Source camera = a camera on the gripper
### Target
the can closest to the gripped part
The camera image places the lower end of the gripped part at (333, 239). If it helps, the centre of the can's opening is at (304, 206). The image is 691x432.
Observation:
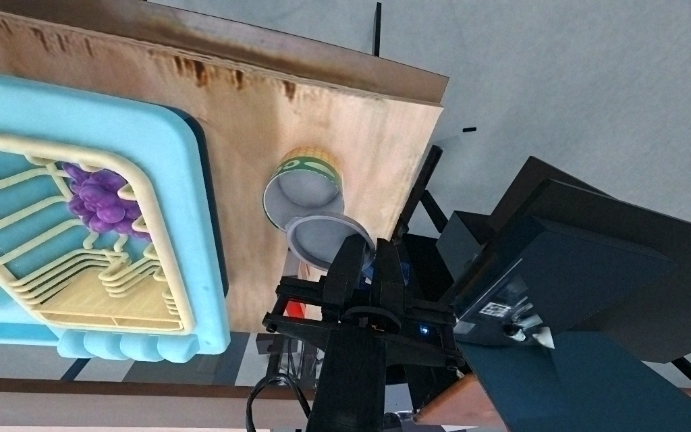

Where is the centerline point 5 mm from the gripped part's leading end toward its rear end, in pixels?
(331, 244)

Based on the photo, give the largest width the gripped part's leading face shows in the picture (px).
77

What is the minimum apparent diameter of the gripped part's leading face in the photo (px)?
48

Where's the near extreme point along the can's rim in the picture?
(306, 170)

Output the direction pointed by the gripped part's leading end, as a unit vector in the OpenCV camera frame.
[0.19, -0.70, 0.69]

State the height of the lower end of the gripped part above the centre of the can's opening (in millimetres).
29

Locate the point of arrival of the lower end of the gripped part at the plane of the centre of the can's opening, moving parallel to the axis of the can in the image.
(333, 216)

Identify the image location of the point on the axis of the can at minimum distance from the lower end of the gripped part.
(299, 228)

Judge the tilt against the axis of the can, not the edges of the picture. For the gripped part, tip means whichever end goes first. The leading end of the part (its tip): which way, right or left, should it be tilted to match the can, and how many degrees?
Left, 11°

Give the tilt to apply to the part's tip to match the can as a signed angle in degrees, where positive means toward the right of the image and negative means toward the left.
-11°

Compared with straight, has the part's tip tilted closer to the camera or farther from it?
Closer to the camera.

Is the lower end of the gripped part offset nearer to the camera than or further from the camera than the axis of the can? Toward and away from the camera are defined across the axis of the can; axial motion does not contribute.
further

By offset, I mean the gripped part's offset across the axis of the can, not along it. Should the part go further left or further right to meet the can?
left

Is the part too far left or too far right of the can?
right

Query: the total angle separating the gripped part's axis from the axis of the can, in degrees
16
